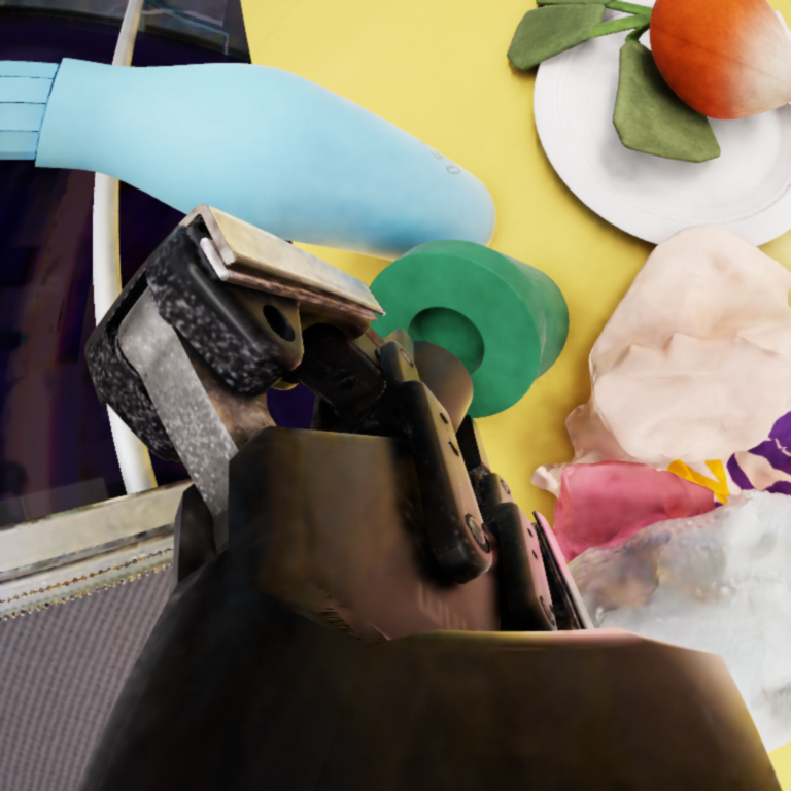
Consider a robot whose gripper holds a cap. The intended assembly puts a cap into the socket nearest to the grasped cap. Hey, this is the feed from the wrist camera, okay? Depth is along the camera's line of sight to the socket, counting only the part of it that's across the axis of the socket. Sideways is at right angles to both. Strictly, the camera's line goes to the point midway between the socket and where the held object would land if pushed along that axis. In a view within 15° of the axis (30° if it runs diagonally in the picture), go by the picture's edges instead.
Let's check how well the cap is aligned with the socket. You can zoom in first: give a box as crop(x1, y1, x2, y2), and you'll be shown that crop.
crop(320, 230, 550, 460)
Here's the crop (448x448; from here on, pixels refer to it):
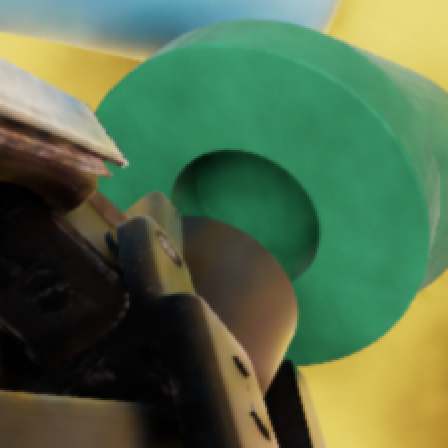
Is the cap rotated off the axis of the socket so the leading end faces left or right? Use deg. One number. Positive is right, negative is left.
-1
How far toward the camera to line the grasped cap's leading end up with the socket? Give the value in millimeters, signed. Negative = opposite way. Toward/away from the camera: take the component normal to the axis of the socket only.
-6
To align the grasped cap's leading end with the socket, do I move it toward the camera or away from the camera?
away
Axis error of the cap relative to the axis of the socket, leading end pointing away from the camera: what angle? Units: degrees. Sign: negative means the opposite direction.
-1
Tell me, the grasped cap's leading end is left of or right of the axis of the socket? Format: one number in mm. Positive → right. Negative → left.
3
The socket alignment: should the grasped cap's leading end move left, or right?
left
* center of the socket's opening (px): (242, 222)
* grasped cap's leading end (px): (207, 295)
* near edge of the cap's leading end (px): (250, 234)
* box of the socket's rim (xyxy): [169, 149, 319, 289]
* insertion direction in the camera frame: [0.43, -0.58, 0.69]
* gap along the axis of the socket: 36 mm
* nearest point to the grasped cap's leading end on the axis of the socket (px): (184, 307)
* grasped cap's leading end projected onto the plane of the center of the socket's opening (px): (263, 211)
